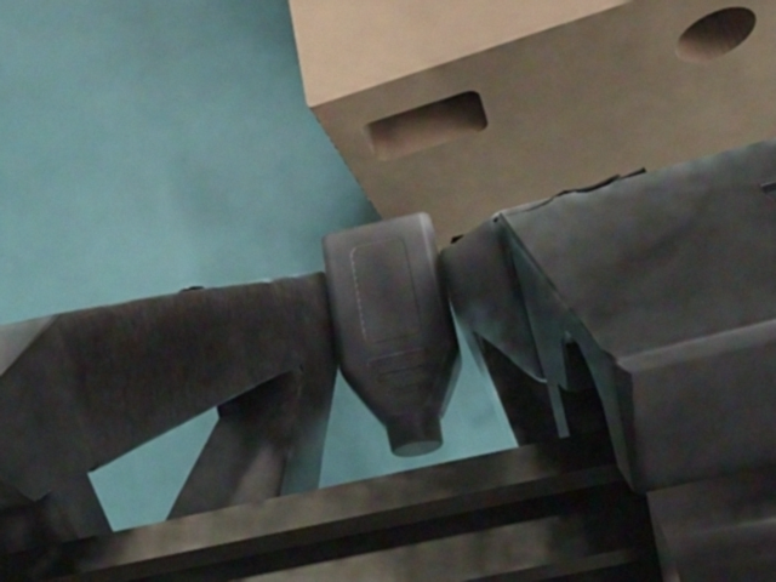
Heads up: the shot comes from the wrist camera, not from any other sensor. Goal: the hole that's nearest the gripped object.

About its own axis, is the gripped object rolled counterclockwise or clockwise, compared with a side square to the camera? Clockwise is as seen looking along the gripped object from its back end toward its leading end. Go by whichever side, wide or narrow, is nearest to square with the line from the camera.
Counterclockwise

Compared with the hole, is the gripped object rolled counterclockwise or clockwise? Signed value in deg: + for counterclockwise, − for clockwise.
-7

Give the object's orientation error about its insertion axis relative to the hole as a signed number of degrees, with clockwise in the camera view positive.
7°

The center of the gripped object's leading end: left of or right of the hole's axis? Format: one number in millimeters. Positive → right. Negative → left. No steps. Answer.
-11.0

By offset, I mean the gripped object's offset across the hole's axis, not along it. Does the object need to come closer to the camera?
Yes.

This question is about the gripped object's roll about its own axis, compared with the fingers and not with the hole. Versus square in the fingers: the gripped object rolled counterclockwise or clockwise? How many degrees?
1 degree clockwise

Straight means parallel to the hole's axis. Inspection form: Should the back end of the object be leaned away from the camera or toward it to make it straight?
The back end should be leaned 4° away from the camera.

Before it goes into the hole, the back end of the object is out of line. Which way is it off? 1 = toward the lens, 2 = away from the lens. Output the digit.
1

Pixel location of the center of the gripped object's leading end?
(378, 235)

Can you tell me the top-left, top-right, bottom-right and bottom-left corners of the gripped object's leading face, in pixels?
(317, 232), (428, 206), (435, 238), (332, 262)

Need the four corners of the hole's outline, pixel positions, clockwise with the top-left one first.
(357, 126), (477, 87), (489, 128), (378, 163)

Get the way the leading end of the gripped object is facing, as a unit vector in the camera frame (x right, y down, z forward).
[-0.16, -0.87, 0.46]

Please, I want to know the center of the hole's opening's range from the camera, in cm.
13.3 cm

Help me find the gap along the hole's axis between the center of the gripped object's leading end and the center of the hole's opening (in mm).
14.7

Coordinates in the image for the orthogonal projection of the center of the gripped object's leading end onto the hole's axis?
(444, 206)

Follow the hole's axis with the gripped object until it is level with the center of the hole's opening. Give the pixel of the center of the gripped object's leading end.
(362, 158)

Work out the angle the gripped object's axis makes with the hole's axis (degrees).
4
